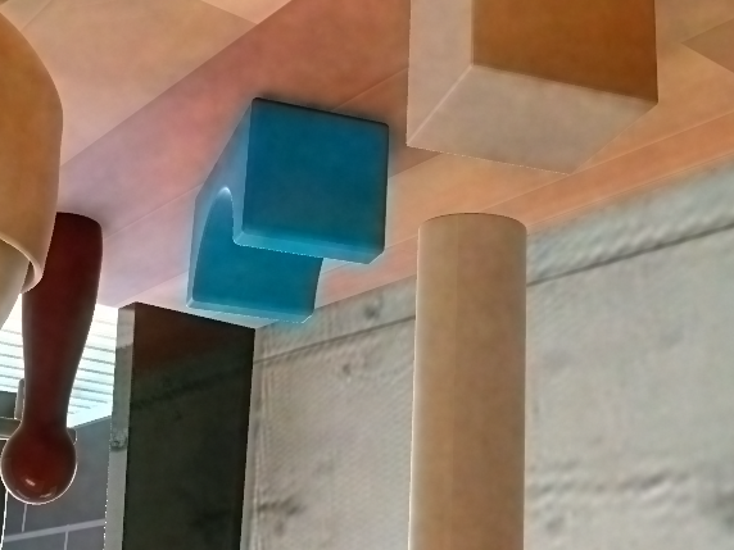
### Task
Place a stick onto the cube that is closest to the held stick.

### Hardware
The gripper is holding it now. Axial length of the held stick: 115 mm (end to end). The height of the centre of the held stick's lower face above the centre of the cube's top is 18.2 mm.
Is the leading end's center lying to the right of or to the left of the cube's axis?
left
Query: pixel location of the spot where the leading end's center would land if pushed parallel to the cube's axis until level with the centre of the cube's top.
(474, 111)
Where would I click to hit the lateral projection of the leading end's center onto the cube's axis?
(526, 240)
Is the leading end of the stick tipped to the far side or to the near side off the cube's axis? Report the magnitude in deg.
4.5° to the near side
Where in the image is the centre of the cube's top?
(526, 126)
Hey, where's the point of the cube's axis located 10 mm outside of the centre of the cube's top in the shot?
(526, 188)
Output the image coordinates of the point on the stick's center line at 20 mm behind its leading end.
(471, 366)
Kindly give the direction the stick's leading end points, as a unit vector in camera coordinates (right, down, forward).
[0.02, -0.98, 0.21]
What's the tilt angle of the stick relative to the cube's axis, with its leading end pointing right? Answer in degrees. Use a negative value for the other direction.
-0.2
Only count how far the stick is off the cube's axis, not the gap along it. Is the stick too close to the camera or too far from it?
Too close
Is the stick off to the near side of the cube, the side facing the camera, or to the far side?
near
